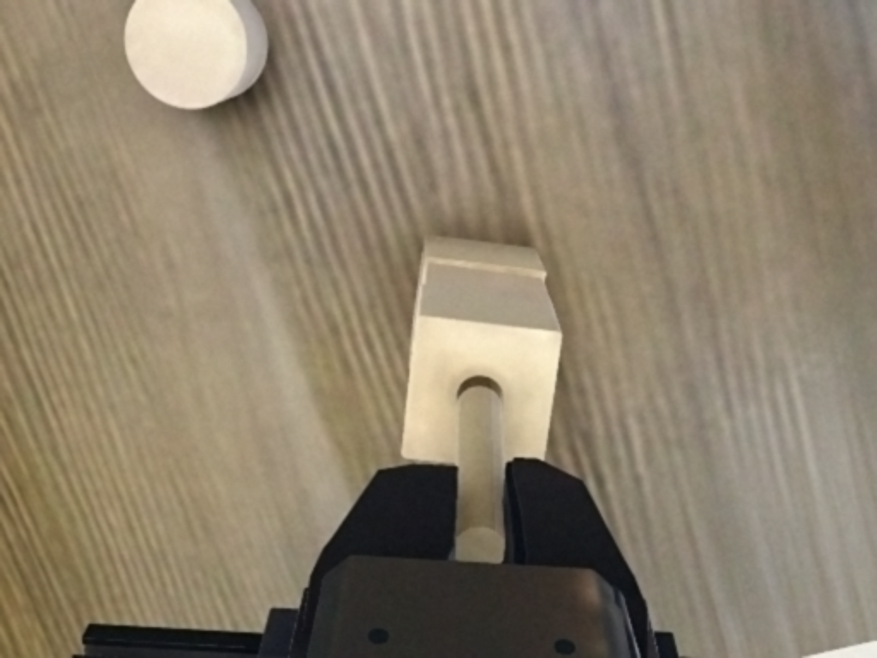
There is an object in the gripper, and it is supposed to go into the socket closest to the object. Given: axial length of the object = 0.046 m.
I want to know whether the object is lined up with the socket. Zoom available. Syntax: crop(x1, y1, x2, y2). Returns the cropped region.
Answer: crop(400, 340, 580, 520)
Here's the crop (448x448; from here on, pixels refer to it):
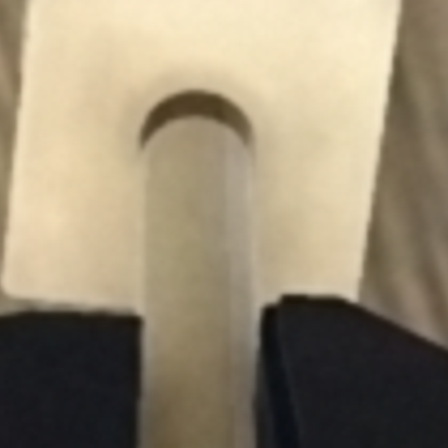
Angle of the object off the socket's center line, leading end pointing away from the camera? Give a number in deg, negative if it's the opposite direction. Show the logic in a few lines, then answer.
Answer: If it were straight, the object would be seen about 21° from end-on
It's seen about 29° from end-on
Its rear end leans 29 - 21 = 8° away from the camera, so its leading end points toward the camera
=> -8
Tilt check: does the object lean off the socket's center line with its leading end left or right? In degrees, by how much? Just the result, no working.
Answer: Right, 3°
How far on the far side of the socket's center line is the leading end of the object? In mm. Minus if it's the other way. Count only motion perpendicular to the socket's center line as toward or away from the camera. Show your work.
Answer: Leading end at (195, 162), socket at (197, 147)
Gap along the axis ≈ 4.2 mm
Pushed straight in, it lands at (193, 143)
Its miss has a component of 3.8 px toward the camera
Scale that way ≈ 11.74 px/mm
Offset = 3.8 / 11.74 = 0.3 mm
=> -0.3
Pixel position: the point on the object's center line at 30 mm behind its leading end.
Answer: (196, 376)
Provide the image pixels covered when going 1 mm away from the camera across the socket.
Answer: 11.7
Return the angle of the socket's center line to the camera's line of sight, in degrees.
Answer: 21°
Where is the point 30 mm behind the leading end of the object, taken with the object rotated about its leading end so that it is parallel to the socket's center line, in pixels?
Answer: (210, 320)
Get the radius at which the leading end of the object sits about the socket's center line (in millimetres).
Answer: 0.4 mm
